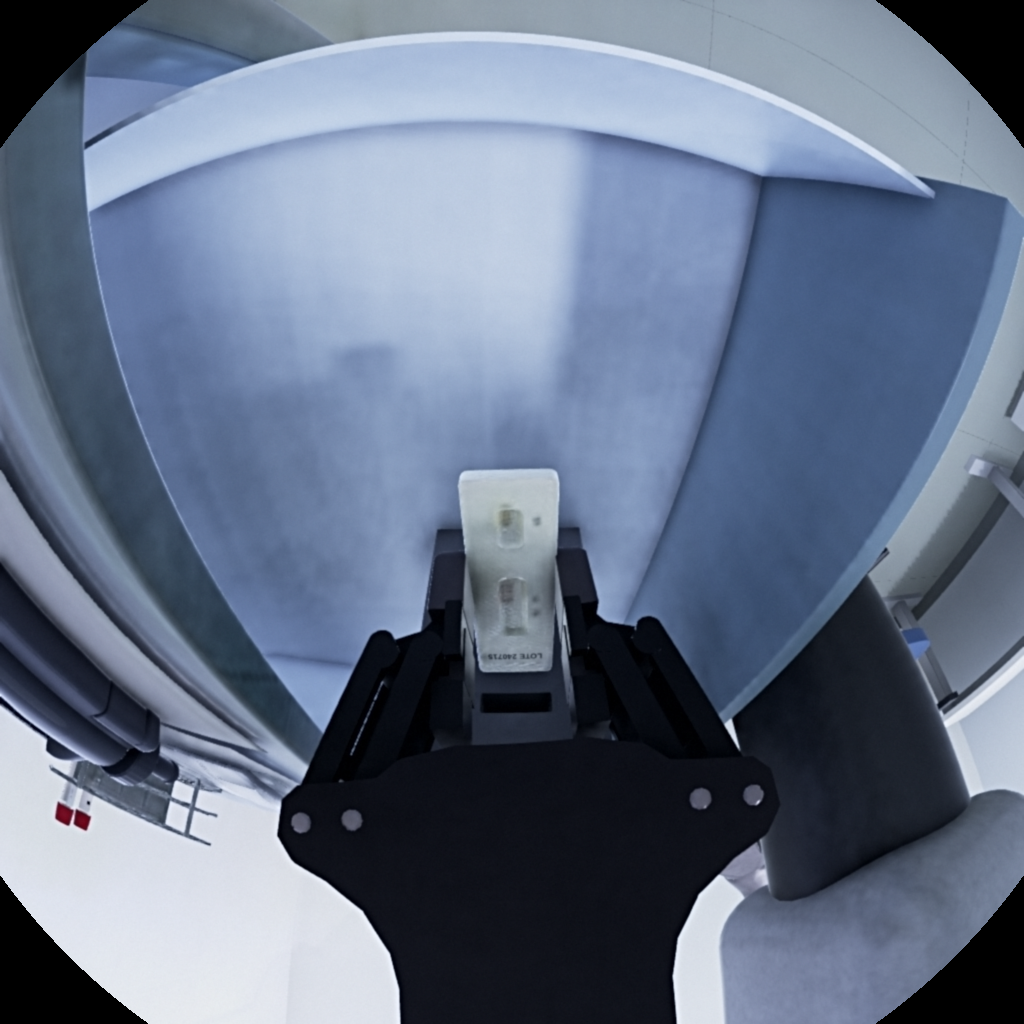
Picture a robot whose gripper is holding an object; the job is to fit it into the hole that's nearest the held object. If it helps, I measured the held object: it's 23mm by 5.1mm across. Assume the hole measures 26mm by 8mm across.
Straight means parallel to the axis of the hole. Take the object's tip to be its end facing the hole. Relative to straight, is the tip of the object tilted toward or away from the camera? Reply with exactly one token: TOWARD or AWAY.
TOWARD

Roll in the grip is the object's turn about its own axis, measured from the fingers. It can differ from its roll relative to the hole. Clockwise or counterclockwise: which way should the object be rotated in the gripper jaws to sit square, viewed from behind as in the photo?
Counterclockwise

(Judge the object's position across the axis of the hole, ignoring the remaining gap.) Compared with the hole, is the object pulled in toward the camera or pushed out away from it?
Pushed out
